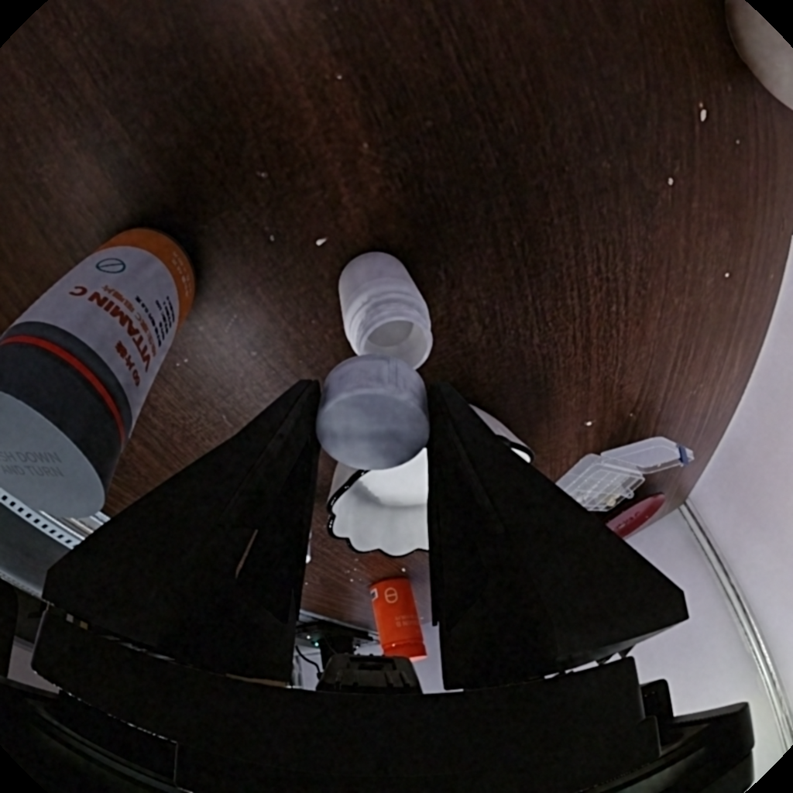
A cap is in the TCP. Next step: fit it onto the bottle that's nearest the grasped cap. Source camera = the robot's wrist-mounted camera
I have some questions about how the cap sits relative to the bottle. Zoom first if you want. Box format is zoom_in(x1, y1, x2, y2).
zoom_in(290, 300, 510, 520)
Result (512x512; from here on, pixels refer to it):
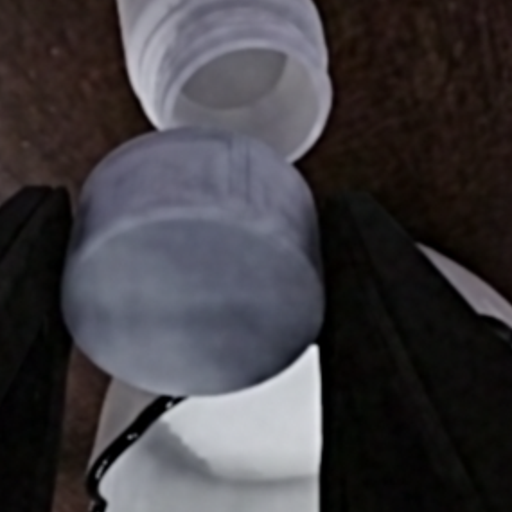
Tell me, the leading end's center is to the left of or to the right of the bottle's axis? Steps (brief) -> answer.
Leading end at (196,228), bottle at (247,113)
Gap along the axis ≈ 24.4 mm
Pushed straight on, it lands at (171,115)
Its miss has a component of 73.9 px to the left
Scale that way ≈ 6.9 px/mm
Offset = 73.9 / 6.9 = 10.7 mm
So: Left
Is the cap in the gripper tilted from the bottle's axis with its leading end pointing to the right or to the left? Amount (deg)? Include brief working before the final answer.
Leading end at (196,228)
10 mm back along its center line: (193,283)
If it were straight, that would be at (209,287)
The difference has a component of 14.4 px to the left
At about 8.83 px/mm, that's 14.4 / 8.83 = 1.6 mm
Its tail end leans asin(1.6 / 10) = 9° that way, so its leading end points to the right
So: Right, 9°
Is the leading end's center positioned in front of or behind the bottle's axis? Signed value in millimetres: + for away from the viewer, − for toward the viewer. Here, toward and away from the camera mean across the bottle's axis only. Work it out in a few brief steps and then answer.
Leading end at (196,228), bottle at (247,113)
Gap along the axis ≈ 24.4 mm
Pushed straight on, it lands at (171,115)
Its miss has a component of 19.2 px toward the viewer
Scale that way ≈ 5.62 px/mm
Offset = 19.2 / 5.62 = 3.4 mm
So: -3.4
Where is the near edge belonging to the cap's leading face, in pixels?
(165,127)
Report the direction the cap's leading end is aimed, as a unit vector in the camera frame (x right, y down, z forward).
[-0.01, -0.62, 0.78]
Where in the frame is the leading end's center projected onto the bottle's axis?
(285,224)
